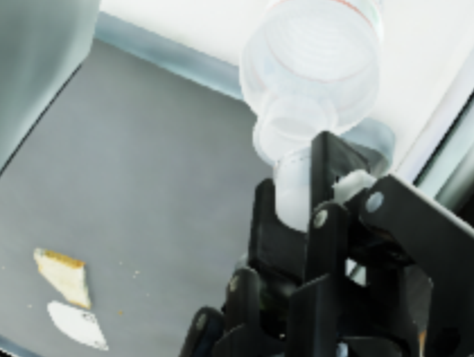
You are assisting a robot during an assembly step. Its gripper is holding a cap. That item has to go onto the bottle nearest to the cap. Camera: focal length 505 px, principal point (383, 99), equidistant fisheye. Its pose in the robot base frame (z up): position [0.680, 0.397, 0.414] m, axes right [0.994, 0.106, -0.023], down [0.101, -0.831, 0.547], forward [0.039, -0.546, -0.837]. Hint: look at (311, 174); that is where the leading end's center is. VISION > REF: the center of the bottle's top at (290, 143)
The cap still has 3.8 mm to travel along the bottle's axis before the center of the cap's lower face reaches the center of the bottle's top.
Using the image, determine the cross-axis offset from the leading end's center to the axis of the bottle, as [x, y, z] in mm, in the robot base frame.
[-8.2, 10.0, 0.0]
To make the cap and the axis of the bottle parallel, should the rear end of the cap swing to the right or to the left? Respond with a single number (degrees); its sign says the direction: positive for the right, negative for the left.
-10
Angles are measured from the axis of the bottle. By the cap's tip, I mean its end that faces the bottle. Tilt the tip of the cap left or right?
Right
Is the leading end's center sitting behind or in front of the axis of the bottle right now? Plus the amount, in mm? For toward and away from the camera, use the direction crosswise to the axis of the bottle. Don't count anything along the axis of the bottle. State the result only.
8.4 mm behind
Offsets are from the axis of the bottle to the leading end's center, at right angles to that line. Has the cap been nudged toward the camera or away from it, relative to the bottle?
Away from it
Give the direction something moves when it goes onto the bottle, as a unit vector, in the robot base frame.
[0.00, 0.00, -1.00]
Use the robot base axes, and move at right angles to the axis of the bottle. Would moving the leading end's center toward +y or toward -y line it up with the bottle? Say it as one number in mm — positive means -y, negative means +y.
-10.0
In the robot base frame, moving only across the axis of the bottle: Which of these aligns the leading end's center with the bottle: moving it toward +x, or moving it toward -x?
-x
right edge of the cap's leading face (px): (349, 178)
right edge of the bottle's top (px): (321, 150)
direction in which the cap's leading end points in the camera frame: [-0.15, -0.60, 0.79]
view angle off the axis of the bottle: 40 degrees
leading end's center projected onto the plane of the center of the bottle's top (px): (313, 167)
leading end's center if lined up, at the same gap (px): (288, 150)
